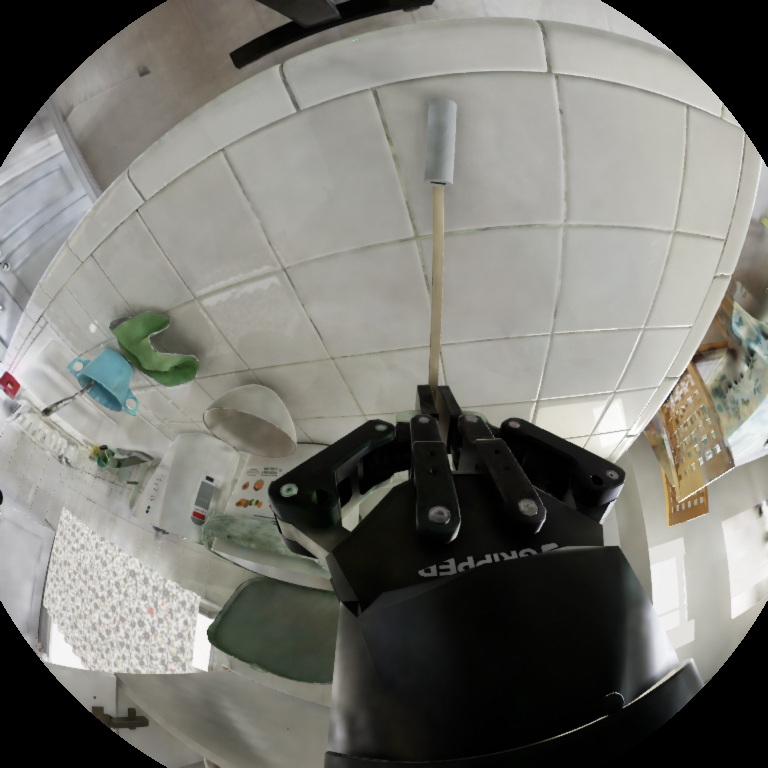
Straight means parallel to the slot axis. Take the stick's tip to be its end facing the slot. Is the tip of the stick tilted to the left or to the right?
The tip is tilted to the left.
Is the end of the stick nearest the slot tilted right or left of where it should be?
left
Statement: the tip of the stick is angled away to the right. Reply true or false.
false
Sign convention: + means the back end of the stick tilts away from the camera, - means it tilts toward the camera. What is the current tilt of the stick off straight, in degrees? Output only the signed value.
-2
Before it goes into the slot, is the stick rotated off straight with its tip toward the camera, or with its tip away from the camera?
It's rotated with its tip away from the camera.
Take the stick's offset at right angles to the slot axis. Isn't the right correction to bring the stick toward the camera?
No
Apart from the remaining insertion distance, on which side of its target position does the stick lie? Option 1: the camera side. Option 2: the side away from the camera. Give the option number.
1
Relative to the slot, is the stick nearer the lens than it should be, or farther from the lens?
Nearer
